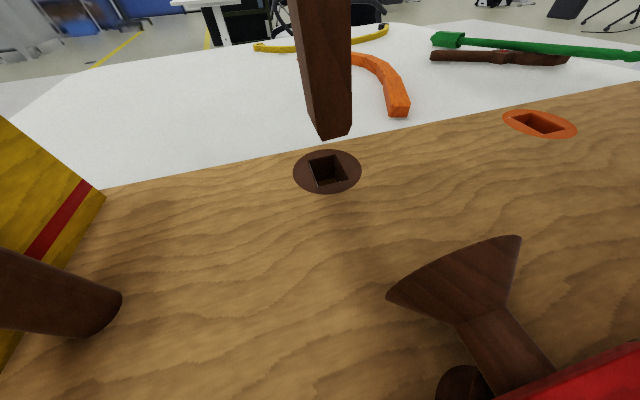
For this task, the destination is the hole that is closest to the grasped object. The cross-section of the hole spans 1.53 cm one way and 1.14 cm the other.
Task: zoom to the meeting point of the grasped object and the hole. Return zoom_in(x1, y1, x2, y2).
zoom_in(220, 0, 520, 300)
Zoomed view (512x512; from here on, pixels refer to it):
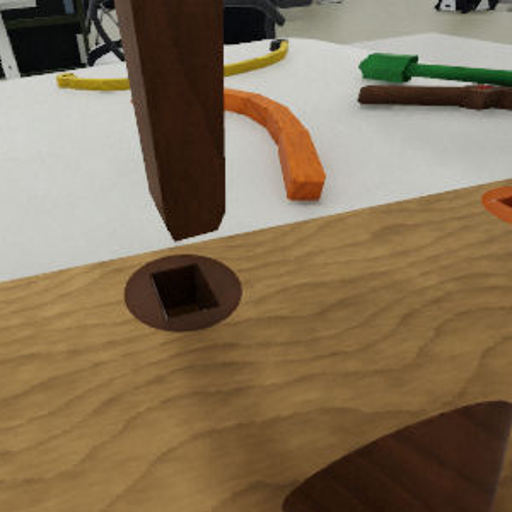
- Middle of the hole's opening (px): x=182, y=288
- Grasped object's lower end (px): x=187, y=221
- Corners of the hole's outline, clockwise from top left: x=150, y=274, x=196, y=264, x=217, y=305, x=166, y=316
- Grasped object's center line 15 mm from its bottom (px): x=178, y=138
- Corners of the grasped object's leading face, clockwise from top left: x=156, y=211, x=199, y=200, x=221, y=231, x=172, y=244
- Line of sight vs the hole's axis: 50°
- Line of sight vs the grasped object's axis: 60°
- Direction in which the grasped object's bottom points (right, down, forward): [0.13, 0.65, 0.75]
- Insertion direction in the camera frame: [0.06, 0.66, 0.75]
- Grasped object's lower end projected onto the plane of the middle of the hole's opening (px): x=188, y=288
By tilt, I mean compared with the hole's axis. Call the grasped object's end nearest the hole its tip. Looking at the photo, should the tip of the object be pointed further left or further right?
It should be pointed further left.
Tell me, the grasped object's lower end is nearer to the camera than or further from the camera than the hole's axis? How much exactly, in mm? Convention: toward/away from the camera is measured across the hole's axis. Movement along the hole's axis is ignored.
0.2 mm further
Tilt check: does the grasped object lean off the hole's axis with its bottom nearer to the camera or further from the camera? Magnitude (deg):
0°
